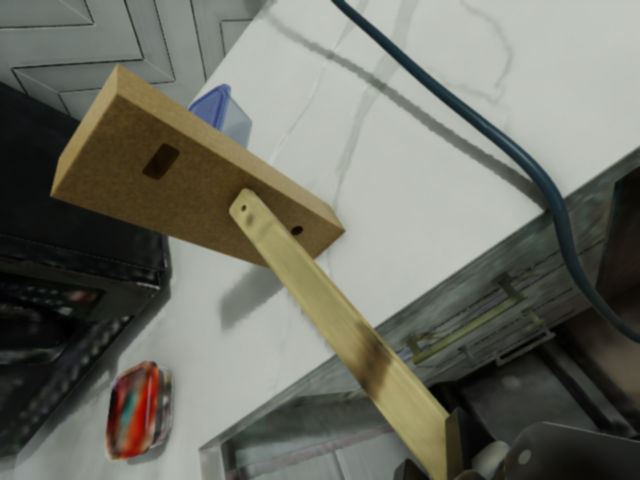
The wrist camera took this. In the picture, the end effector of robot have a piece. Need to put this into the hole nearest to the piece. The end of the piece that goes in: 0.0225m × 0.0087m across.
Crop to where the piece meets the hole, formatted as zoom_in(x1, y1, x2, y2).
zoom_in(180, 150, 350, 320)
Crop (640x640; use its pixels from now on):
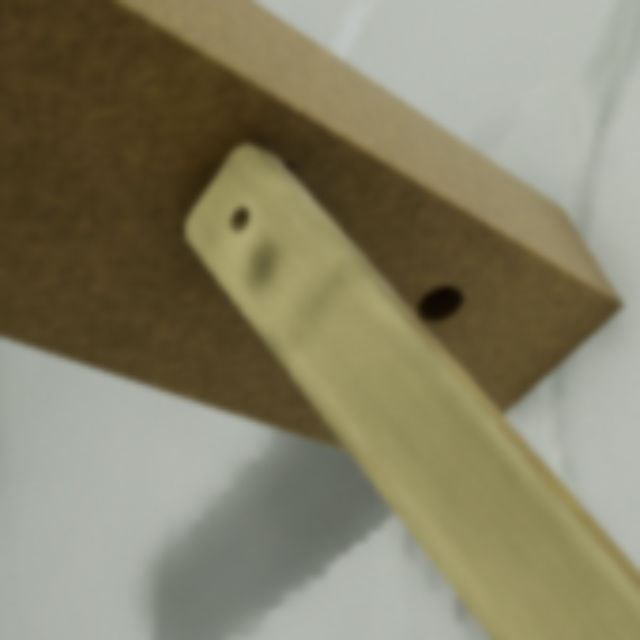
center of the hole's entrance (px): [235, 200]
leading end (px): [225, 188]
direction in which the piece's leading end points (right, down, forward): [-0.57, -0.58, 0.59]
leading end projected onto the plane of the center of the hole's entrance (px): [222, 180]
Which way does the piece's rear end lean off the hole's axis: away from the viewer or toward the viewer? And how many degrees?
toward, 2.8°
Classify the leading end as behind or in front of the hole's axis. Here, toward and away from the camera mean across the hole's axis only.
in front
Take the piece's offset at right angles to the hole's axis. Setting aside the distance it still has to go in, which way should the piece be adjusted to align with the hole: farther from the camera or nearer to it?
Farther
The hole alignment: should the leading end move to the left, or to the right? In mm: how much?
right, 1.0 mm
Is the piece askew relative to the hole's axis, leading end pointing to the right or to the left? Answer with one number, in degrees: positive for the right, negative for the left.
-12.4
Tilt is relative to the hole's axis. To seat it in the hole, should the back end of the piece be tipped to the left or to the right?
left
